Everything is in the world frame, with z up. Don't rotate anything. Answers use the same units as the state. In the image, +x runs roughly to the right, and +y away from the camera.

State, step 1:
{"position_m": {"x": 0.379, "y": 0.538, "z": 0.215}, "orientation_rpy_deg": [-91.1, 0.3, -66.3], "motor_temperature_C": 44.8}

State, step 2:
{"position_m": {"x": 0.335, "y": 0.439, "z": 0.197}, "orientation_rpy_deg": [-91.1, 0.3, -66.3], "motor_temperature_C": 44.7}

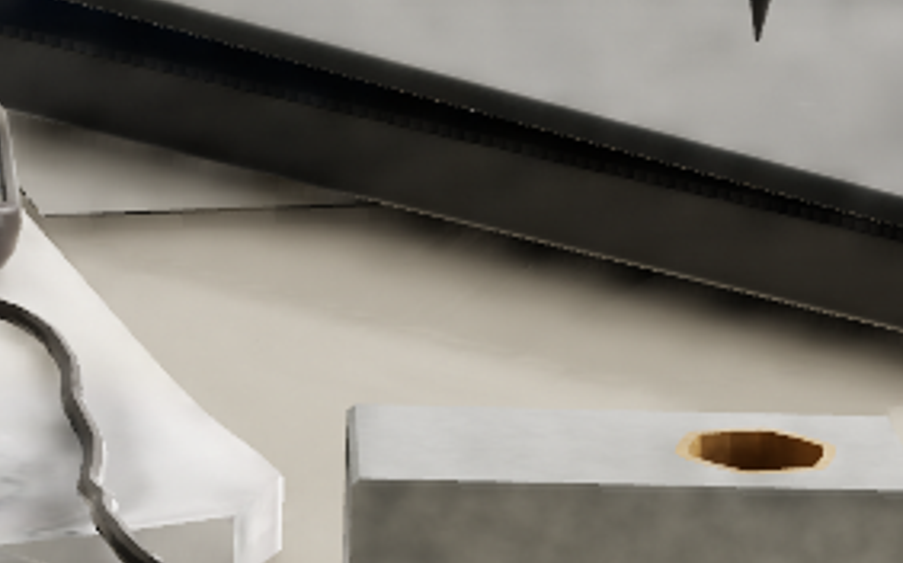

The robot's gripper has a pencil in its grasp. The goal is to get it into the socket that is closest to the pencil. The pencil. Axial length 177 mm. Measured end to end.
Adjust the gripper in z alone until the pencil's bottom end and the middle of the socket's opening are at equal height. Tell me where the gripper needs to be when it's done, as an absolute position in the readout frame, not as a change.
{"x": 0.335, "y": 0.439, "z": 0.159}
